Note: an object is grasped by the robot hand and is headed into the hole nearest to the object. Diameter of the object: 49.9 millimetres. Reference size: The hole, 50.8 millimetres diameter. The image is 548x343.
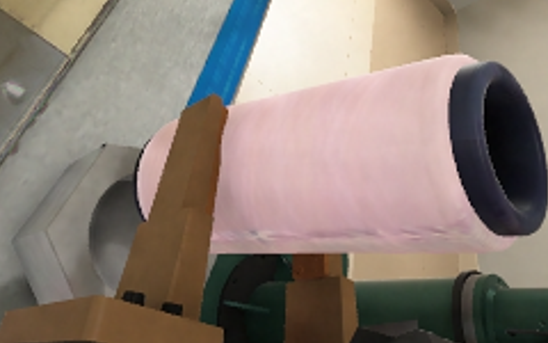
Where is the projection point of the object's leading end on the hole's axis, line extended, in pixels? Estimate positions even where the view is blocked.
(188, 224)

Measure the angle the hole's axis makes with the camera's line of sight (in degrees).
29°

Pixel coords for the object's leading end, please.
(189, 183)

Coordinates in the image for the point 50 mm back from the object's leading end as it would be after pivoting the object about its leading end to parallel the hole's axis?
(281, 153)

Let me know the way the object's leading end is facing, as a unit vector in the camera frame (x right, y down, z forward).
[-0.63, 0.21, 0.74]

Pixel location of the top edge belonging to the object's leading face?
(179, 122)

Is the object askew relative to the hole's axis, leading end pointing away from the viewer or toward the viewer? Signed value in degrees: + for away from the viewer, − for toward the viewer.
4

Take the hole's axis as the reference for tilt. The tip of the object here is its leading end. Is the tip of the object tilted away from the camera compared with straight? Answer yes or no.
yes

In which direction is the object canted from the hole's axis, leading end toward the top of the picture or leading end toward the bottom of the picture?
up

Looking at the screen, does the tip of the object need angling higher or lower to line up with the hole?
Lower

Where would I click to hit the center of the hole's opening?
(148, 232)

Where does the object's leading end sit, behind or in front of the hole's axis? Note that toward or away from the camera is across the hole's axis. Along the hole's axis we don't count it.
behind

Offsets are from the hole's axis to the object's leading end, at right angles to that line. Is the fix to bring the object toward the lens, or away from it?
Toward the lens, 4.7 mm.

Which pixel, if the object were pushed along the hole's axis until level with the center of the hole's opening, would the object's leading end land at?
(151, 195)
